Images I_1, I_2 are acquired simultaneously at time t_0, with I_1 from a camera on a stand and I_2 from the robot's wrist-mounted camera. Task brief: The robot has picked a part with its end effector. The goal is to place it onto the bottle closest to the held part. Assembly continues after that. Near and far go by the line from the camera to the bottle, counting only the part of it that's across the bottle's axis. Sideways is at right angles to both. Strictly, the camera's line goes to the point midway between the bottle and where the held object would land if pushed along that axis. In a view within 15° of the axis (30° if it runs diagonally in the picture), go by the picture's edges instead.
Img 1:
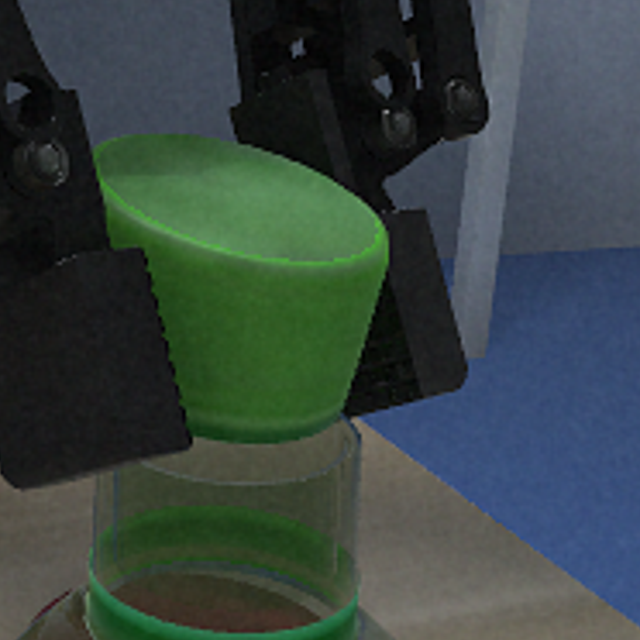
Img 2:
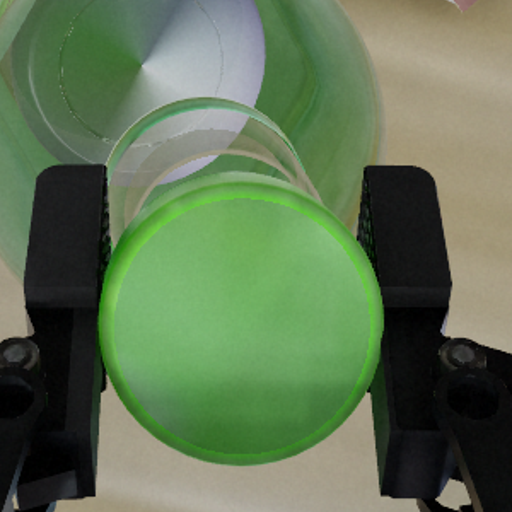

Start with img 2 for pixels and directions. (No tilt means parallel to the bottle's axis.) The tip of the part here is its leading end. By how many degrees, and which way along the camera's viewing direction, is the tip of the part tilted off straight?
13° away from the camera

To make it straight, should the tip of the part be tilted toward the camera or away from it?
The tip should be tilted 13° toward the camera.

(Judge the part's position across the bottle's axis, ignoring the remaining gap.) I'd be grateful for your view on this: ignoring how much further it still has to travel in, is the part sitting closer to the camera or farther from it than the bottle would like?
farther

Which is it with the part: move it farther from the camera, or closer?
Move it closer to the camera, 5.3 mm.

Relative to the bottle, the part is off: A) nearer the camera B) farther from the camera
B
